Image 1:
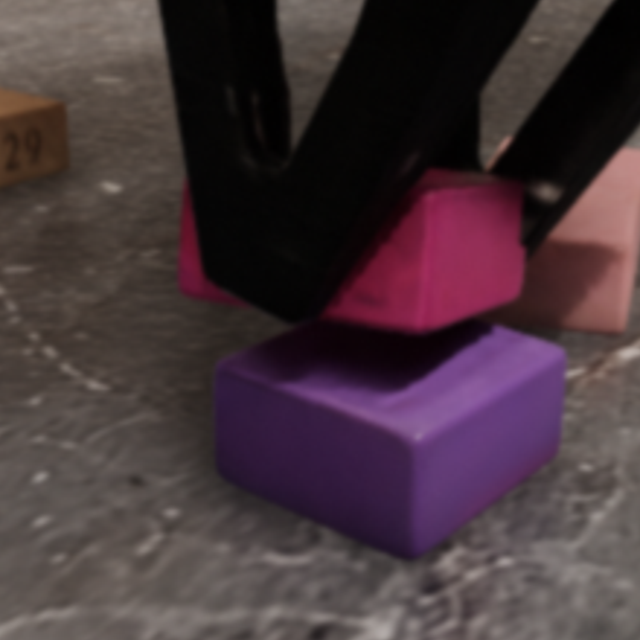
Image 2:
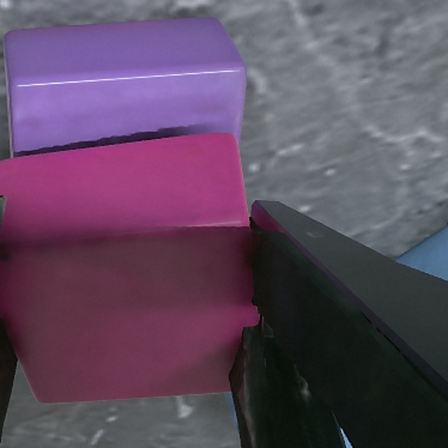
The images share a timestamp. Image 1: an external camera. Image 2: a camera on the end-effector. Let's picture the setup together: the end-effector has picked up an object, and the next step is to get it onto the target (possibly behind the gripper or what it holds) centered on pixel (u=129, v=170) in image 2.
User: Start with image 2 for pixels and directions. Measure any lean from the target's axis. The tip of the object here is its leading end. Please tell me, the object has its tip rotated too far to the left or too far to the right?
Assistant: Too far to the right.
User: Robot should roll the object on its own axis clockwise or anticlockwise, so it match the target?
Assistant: clockwise
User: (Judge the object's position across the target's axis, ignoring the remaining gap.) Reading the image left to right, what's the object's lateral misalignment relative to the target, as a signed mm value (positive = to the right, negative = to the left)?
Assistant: -1.9 mm
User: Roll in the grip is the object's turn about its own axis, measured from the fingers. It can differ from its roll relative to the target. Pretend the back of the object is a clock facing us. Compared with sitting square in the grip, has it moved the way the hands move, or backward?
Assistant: It has moved backward, 11°.
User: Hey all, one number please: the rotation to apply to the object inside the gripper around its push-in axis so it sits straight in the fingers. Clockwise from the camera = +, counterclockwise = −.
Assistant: 11°
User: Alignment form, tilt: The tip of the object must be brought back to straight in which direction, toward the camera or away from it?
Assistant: The tip must be brought back 3° away from the camera.
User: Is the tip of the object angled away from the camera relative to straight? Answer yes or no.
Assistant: no
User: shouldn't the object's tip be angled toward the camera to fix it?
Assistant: no
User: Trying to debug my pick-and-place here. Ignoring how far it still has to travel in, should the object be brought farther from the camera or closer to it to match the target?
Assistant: Closer
